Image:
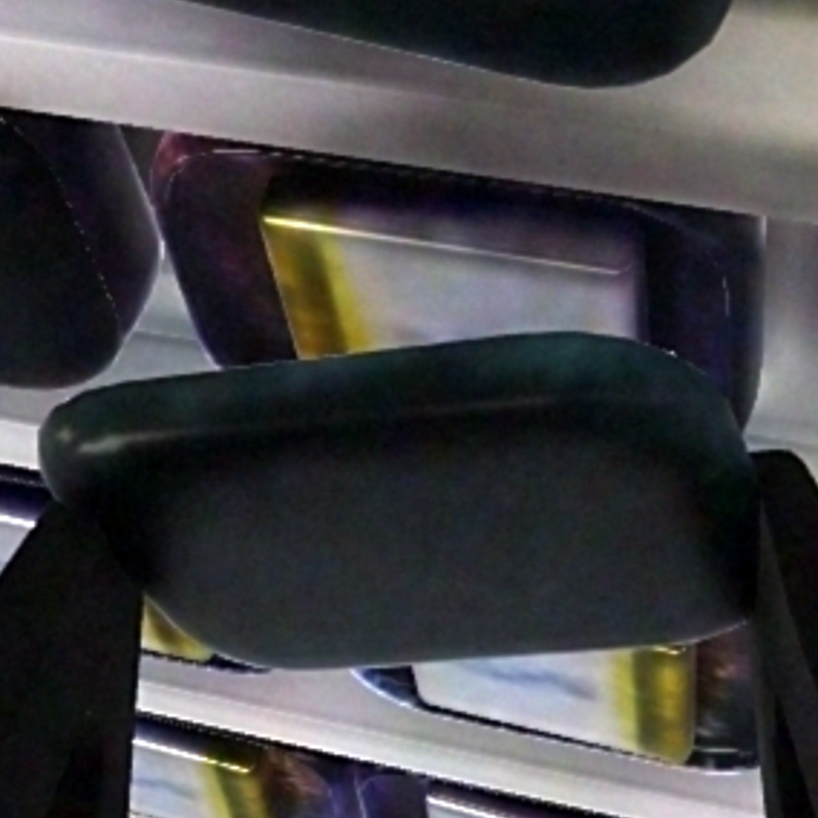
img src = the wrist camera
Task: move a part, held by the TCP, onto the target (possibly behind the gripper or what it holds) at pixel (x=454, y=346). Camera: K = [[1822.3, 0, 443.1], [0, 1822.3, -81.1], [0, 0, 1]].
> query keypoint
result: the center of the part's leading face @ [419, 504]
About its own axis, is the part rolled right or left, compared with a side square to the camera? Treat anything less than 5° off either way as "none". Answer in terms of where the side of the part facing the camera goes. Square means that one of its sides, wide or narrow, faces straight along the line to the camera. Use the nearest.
left
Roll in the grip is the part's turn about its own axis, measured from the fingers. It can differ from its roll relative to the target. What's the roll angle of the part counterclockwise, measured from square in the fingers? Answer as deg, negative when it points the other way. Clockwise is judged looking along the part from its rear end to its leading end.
15
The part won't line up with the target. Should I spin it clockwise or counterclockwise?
Spin it 12° clockwise.
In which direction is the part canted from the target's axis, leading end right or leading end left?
left
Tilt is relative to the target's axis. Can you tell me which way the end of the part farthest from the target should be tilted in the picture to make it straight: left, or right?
Left
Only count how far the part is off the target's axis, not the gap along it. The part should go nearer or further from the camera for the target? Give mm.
Further, 8.6 mm.
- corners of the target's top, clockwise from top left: [247, 216], [633, 270], [645, 467], [305, 410]
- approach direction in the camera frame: [0.24, -0.68, 0.69]
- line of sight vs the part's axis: 63°
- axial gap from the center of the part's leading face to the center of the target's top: 17.7 mm
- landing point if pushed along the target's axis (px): [478, 290]
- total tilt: 10°
